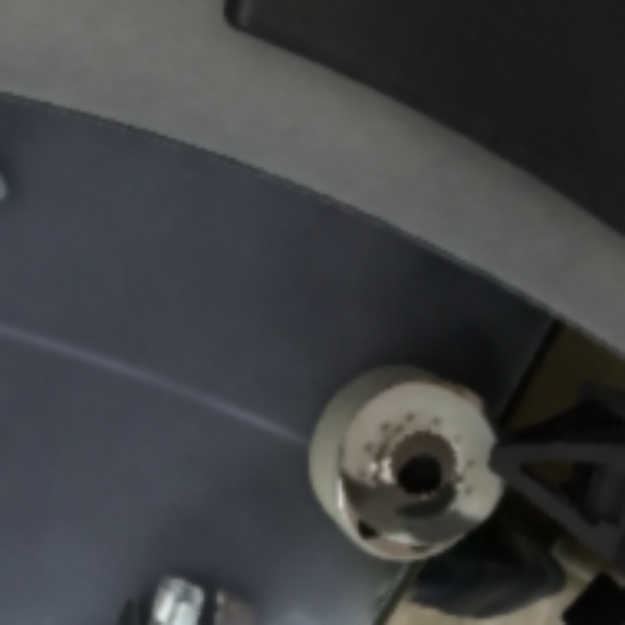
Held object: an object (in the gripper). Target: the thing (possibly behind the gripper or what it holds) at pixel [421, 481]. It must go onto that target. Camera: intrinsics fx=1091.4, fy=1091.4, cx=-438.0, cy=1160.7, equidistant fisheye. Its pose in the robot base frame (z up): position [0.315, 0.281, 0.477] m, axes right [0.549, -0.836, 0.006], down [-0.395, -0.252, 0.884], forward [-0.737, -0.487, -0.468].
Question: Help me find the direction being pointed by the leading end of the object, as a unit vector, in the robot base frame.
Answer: [0.16, -0.12, -0.98]

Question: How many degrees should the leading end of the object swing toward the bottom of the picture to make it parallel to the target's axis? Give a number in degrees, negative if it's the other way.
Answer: 7

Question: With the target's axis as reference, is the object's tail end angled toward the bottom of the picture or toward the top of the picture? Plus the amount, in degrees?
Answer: Down, 7°

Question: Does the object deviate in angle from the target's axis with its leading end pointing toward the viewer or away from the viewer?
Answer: Away

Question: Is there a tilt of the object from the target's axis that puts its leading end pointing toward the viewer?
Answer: No

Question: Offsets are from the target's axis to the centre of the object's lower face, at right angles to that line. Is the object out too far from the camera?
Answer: No

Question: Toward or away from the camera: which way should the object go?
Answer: Away from the camera

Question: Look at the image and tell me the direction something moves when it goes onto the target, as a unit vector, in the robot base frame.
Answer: [0.00, 0.00, -1.00]

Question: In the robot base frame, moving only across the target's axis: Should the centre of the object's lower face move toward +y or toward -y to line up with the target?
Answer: -y

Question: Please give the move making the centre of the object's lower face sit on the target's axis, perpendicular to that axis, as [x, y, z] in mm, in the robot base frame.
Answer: [-0.1, -33.1, 0.0]
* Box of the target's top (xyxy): [340, 394, 496, 561]
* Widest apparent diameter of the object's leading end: 170 px
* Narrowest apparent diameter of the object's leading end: 163 px
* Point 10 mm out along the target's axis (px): (431, 491)
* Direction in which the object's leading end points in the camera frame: [0.18, -0.90, 0.40]
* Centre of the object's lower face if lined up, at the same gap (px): (449, 509)
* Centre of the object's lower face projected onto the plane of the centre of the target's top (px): (396, 436)
